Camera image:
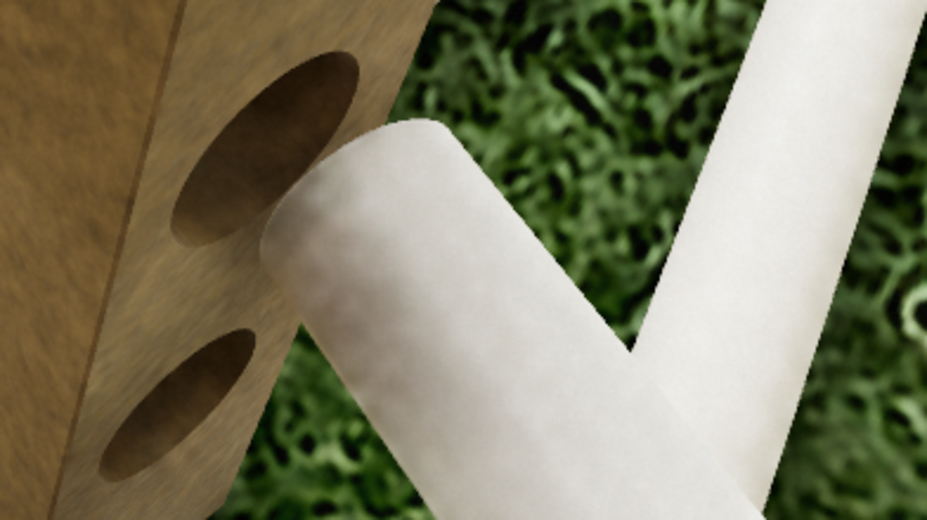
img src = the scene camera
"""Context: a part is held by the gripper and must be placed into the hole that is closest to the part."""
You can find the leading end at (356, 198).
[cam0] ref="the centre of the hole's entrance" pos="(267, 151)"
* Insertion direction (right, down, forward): [-0.68, -0.63, 0.37]
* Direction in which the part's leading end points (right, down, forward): [-0.51, -0.69, 0.51]
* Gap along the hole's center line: 5.9 mm
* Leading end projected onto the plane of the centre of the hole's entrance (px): (324, 169)
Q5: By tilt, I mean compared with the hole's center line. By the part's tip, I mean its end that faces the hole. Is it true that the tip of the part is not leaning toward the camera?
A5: Yes
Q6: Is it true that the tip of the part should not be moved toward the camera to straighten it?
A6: No
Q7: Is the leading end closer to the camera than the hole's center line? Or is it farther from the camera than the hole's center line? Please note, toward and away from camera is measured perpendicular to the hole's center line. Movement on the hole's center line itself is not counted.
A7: Farther
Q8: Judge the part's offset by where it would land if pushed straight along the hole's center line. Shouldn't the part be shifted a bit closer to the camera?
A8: Yes
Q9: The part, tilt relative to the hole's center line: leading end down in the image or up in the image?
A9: Up
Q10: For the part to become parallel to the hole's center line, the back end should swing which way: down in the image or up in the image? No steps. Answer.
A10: Up
